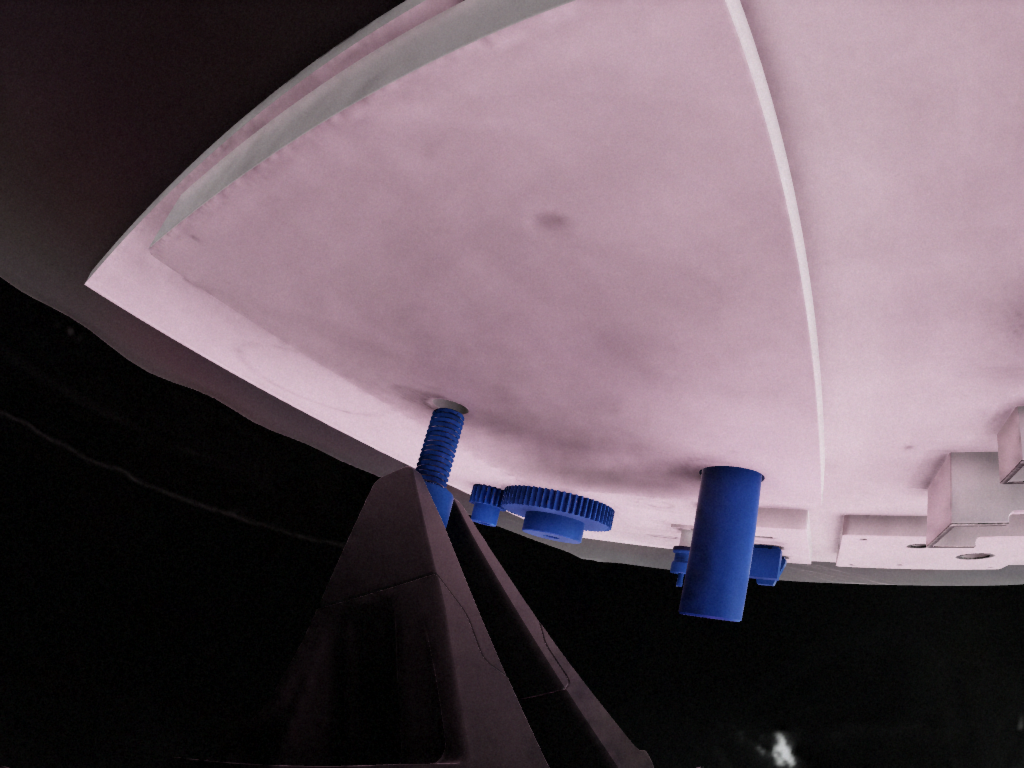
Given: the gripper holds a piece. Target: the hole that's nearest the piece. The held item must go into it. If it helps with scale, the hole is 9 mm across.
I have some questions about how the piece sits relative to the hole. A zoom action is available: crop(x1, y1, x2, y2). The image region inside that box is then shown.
crop(370, 370, 510, 510)
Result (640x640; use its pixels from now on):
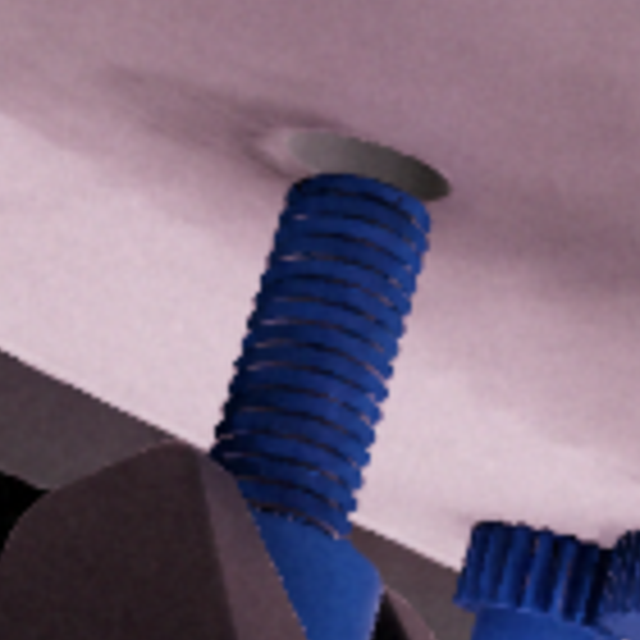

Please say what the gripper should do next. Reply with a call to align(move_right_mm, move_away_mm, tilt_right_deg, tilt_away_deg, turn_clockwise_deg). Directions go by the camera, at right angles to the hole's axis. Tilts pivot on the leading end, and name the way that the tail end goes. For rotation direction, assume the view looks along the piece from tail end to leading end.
align(-0.3, -2.6, 0, 11, 0)
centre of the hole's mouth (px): (366, 169)
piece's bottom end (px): (360, 210)
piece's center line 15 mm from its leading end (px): (288, 460)
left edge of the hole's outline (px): (285, 144)
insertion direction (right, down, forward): [0.24, -0.90, 0.36]
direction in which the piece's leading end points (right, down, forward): [0.19, -0.83, 0.53]
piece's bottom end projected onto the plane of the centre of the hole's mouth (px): (367, 184)
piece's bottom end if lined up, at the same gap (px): (359, 195)
